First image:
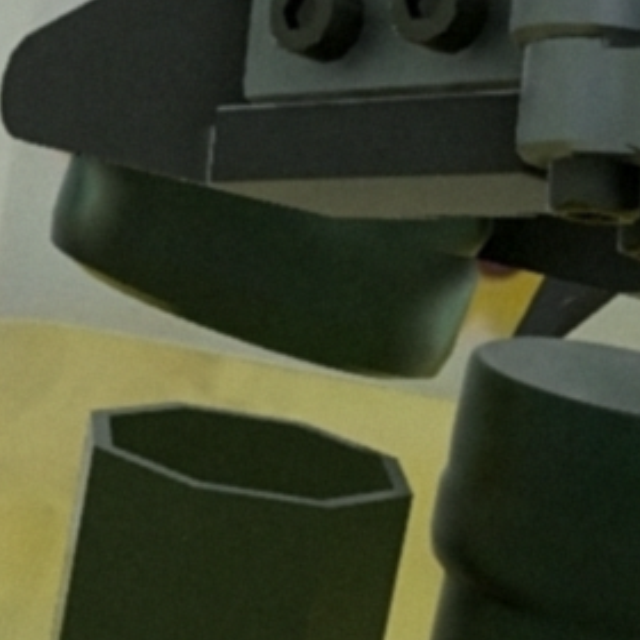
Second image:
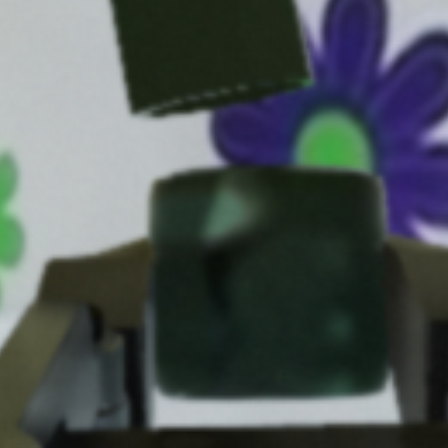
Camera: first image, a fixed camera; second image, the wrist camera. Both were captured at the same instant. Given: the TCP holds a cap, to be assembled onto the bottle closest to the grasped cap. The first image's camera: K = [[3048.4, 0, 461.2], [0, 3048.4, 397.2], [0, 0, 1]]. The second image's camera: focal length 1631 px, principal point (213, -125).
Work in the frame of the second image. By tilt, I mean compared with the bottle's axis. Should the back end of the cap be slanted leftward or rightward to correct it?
It should be slanted rightward.
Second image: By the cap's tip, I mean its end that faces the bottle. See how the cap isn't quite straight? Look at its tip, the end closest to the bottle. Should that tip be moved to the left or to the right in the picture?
Left
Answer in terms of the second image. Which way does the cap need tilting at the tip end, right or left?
Left
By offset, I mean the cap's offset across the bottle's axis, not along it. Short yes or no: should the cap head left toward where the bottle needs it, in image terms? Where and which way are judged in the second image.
Yes
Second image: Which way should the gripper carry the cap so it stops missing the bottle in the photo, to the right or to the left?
It should carry it to the left.
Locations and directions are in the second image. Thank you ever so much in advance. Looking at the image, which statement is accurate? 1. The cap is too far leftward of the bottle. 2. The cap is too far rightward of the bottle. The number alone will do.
2
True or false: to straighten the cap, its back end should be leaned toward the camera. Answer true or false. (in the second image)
false
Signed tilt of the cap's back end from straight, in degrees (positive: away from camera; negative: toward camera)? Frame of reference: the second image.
-3°
